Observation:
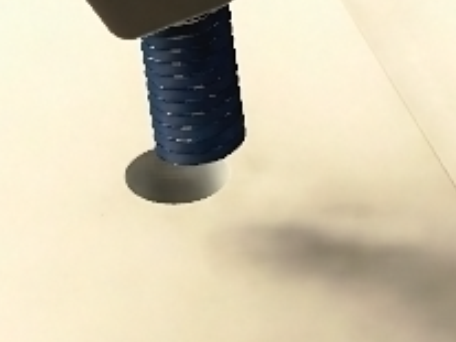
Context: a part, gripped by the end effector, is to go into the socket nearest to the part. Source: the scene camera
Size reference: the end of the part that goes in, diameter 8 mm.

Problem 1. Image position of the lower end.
x=200, y=141
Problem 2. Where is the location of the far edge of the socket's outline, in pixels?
x=175, y=143
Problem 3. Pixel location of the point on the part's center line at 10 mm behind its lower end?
x=187, y=44
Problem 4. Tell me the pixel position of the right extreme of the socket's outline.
x=229, y=169
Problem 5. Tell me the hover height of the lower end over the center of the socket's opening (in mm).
9 mm
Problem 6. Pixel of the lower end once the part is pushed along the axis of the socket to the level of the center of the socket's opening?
x=205, y=225
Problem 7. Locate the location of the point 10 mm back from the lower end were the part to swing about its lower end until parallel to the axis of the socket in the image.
x=194, y=45
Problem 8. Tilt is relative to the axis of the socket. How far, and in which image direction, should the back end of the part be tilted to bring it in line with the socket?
3° to the right
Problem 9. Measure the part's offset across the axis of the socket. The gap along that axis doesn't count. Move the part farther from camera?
Yes
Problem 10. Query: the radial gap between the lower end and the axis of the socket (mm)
9 mm
